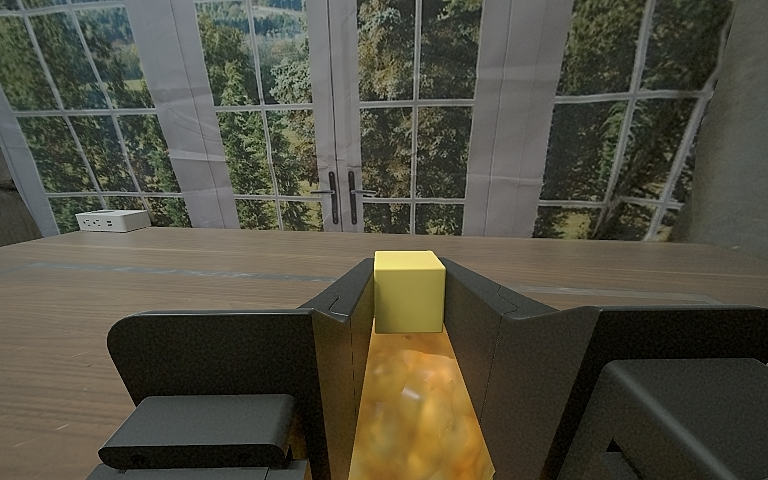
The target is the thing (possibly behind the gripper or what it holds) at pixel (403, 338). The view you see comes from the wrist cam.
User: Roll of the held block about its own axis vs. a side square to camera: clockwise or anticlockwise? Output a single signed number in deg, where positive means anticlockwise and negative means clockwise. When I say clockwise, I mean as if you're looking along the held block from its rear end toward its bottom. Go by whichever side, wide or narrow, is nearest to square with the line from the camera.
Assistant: 6

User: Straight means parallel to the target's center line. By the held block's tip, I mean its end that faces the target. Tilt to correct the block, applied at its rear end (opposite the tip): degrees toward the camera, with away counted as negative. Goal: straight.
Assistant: 5°

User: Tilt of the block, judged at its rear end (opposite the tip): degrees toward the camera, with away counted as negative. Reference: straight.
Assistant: -5°

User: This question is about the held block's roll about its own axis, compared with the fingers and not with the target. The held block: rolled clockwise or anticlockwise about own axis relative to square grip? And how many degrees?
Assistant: 0°

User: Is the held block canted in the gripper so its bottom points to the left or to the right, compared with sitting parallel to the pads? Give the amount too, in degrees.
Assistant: 0°

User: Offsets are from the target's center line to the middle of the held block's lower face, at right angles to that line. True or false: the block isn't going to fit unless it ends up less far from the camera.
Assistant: True

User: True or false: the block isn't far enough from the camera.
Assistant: False
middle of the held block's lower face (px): (405,317)
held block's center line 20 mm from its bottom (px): (406,269)
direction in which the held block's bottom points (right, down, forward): [0.00, 0.98, 0.20]
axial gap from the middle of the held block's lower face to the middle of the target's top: 6 mm
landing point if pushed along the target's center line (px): (405,329)
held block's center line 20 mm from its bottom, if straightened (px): (406,271)
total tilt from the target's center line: 5°
